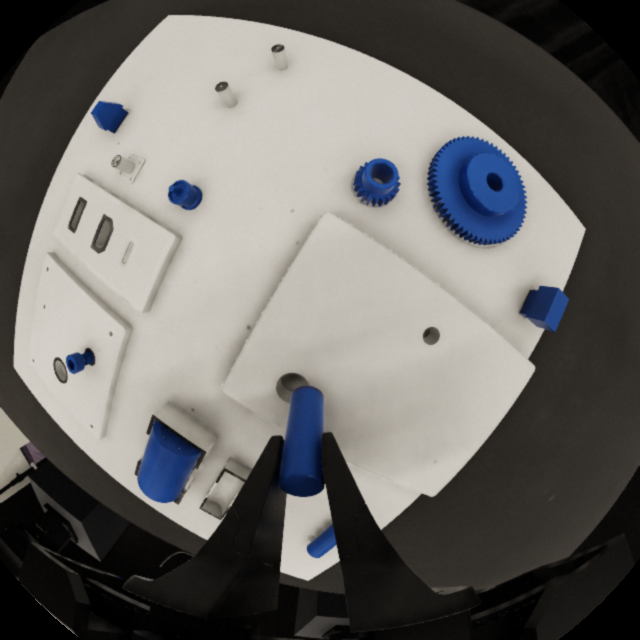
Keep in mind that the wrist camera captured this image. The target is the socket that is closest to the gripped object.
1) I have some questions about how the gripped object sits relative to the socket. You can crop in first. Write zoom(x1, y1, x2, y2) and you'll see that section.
zoom(230, 360, 390, 520)
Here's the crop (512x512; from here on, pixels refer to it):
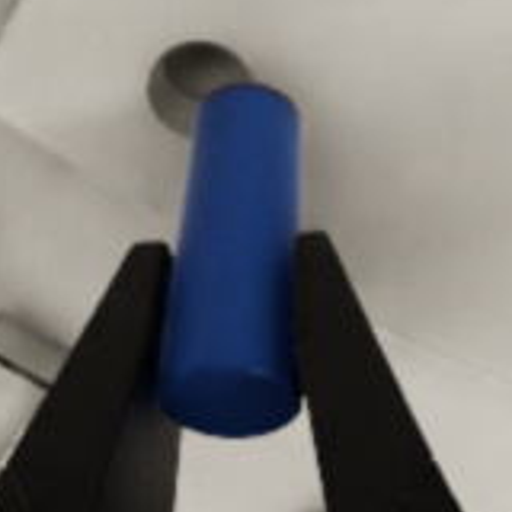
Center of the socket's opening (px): (200, 92)
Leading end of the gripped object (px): (247, 122)
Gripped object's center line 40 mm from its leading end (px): (232, 335)
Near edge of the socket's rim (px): (212, 43)
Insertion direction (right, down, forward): [0.04, -0.16, 0.99]
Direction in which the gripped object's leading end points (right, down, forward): [0.01, -0.40, 0.91]
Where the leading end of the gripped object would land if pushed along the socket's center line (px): (250, 109)
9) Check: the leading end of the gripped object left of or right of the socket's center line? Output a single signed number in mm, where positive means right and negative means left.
+8
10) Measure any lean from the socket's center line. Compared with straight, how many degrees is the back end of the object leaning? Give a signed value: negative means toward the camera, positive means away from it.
+14.0°
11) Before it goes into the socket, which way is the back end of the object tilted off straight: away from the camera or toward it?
The back end is tilted 14.0° away from the camera.
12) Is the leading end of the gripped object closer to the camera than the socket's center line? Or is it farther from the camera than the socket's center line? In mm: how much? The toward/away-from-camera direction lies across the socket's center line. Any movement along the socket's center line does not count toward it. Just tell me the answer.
Farther, 1 mm
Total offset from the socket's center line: 8 mm
